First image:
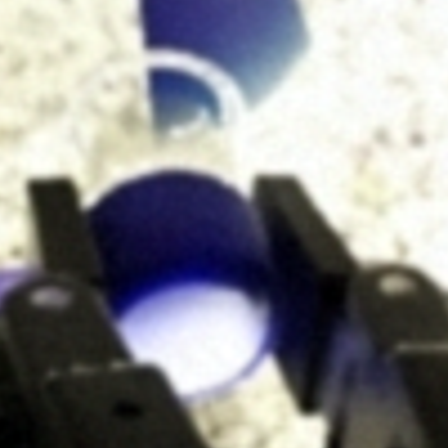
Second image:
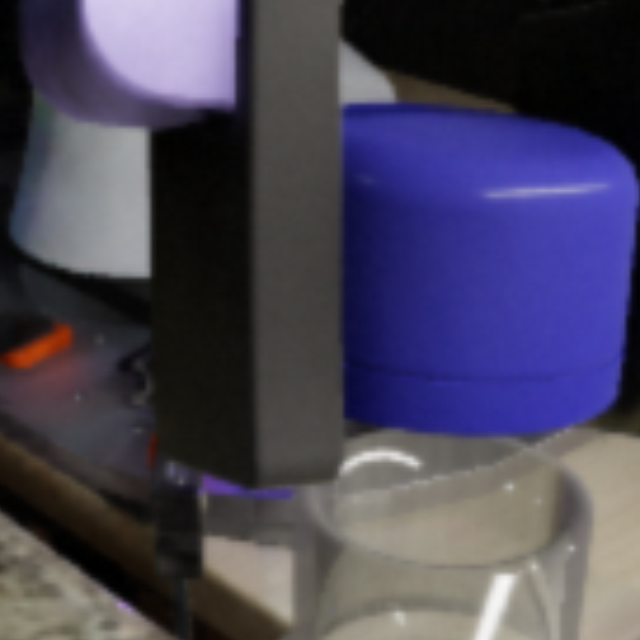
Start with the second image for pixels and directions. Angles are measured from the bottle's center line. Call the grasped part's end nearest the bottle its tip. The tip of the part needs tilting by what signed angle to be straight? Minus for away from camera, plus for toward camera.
-6.8°
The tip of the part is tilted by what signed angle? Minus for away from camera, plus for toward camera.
+6.8°
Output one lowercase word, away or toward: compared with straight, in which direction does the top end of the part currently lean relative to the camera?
away
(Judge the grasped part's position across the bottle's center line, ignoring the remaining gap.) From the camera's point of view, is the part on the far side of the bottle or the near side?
The far side
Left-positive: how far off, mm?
1.6 mm
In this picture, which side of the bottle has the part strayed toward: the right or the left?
It has strayed toward the left.
